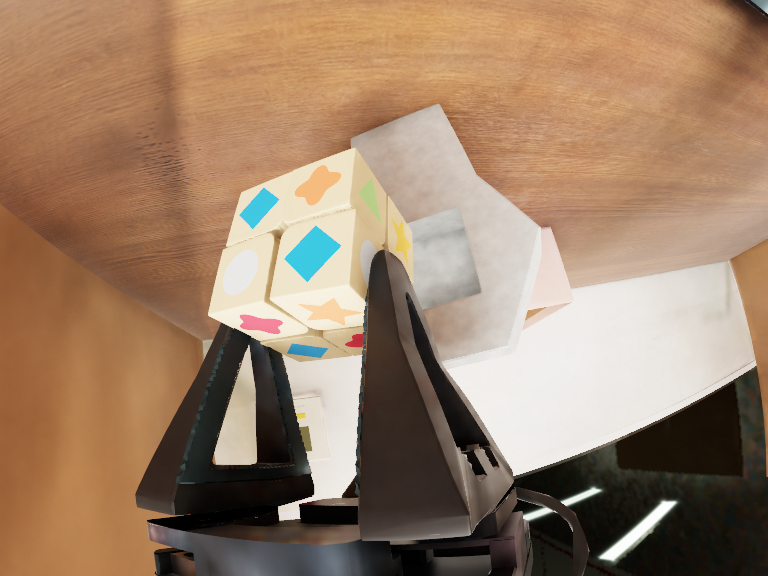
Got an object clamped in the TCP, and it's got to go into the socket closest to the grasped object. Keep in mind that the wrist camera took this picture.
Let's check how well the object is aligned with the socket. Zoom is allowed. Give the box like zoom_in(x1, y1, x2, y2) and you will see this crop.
zoom_in(240, 110, 580, 450)
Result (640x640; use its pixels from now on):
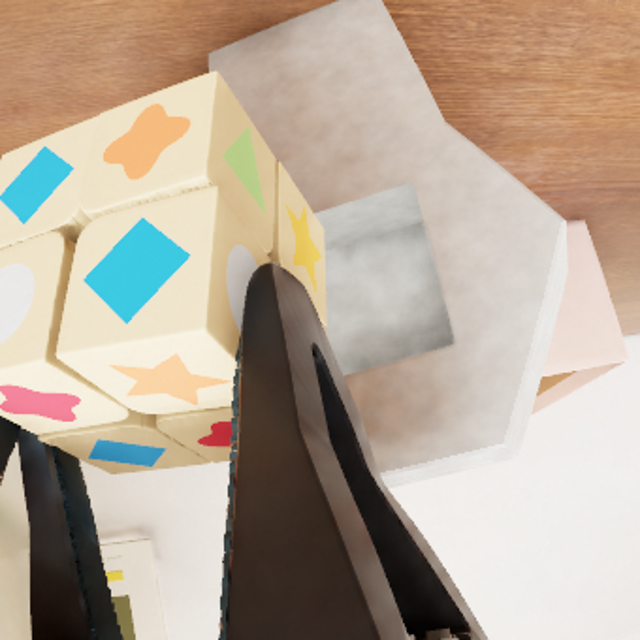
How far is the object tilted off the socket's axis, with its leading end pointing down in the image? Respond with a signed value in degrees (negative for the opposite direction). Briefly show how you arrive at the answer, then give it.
Leading end at (217, 352)
50 mm back along its center line: (72, 222)
If it were straight, that would be at (68, 285)
The difference has a component of 66.9 px up in the image
At about 6.06 px/mm, that's 66.9 / 6.06 = 11.0 mm
Its rear end leans asin(11.0 / 50) = 13° that way, so its leading end points down in the image
Final answer: 13
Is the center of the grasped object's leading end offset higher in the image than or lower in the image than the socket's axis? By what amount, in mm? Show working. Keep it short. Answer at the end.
Leading end at (217, 352), socket at (350, 284)
Gap along the axis ≈ 65.3 mm
Pushed straight in, it lands at (320, 396)
Its miss has a component of 109.4 px down in the image
Scale that way ≈ 3.32 px/mm
Offset = 109.4 / 3.32 = 33.0 mm
Final answer: 33.0 mm lower
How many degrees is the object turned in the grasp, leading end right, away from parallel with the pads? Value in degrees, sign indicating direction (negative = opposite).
-1
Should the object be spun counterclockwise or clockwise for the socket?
Counterclockwise
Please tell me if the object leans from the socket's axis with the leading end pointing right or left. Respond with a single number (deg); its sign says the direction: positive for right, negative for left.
1
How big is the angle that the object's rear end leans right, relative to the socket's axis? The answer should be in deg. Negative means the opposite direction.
-1
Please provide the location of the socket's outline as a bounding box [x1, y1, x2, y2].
[257, 181, 456, 391]
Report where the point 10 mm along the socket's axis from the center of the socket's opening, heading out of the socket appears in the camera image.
(340, 274)
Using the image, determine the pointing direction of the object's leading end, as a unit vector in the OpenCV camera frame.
[0.41, 0.43, 0.81]
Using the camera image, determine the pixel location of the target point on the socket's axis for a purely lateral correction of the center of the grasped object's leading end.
(262, 199)
